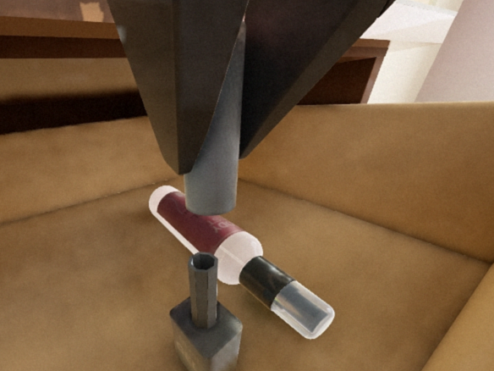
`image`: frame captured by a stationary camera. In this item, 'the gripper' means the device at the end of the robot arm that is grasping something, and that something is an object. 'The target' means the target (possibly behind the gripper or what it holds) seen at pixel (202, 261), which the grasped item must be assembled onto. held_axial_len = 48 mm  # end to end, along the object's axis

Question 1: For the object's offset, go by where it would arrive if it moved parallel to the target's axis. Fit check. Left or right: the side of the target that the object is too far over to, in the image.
Right
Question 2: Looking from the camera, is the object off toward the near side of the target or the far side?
Far side
